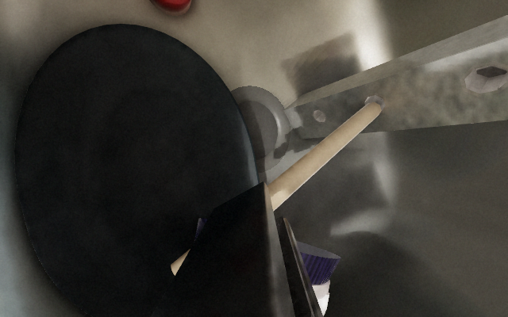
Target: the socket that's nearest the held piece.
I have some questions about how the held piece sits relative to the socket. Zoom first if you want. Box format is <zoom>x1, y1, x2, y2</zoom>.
<zoom>330, 50, 430, 150</zoom>
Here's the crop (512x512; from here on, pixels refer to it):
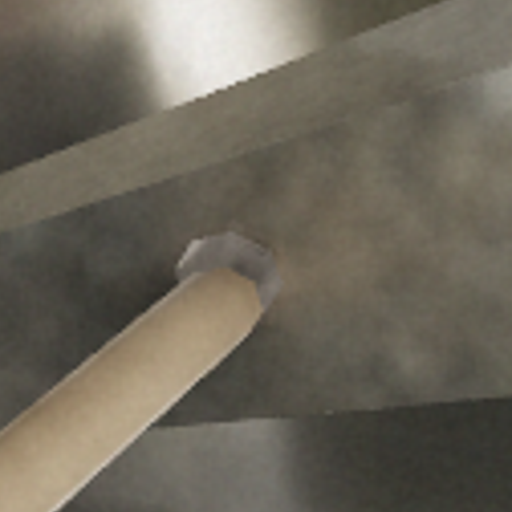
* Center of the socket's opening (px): (227, 278)
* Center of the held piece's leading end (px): (218, 305)
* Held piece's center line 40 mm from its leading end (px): (53, 448)
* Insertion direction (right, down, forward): [0.71, -0.62, 0.35]
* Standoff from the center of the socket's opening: 1.8 mm
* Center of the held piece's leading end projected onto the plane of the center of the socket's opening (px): (225, 298)
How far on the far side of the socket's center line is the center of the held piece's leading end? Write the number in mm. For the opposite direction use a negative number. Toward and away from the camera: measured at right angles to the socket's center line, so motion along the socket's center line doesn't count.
2.7
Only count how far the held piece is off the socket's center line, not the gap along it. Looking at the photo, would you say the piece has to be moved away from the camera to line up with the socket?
No
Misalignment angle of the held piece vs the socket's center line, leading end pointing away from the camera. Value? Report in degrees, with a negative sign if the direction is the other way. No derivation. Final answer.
6
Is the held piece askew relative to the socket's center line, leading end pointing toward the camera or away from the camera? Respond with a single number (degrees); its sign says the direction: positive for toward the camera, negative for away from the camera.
-6
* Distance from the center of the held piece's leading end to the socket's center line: 3.1 mm
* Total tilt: 7 degrees
